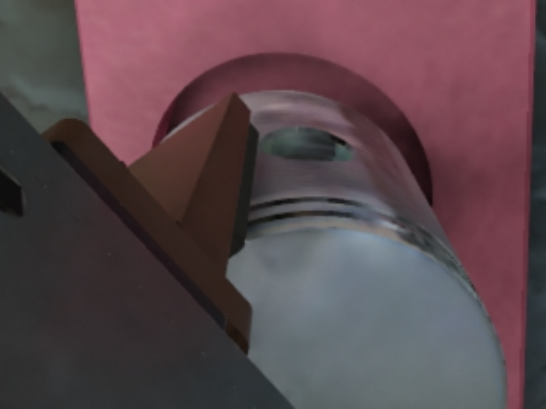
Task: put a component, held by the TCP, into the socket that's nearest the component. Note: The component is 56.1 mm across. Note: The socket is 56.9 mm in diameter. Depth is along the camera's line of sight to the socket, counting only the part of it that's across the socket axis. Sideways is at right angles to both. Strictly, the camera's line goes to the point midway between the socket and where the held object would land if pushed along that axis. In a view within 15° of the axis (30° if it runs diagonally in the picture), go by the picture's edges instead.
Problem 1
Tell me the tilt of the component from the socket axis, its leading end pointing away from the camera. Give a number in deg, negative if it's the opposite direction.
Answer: 12

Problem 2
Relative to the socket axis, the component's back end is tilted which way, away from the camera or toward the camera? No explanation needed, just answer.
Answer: Toward

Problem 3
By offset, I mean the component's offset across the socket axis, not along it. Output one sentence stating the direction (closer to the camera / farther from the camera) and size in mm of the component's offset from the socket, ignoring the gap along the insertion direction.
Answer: The component is 4.2 mm farther from the camera.

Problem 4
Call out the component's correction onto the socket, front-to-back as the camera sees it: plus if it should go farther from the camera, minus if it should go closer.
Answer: -4.2 mm

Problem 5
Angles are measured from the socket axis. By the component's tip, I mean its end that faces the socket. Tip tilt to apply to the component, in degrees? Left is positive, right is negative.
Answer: -14°

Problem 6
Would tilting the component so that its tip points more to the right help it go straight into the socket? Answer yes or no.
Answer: yes
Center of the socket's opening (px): (288, 188)
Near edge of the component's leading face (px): (329, 98)
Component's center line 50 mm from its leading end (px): (301, 370)
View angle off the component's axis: 24°
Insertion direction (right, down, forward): [0.13, -0.35, 0.93]
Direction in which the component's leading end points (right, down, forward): [-0.17, -0.27, 0.95]
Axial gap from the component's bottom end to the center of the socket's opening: 9.8 mm
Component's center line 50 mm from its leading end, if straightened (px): (200, 396)
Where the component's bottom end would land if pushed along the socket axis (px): (286, 207)
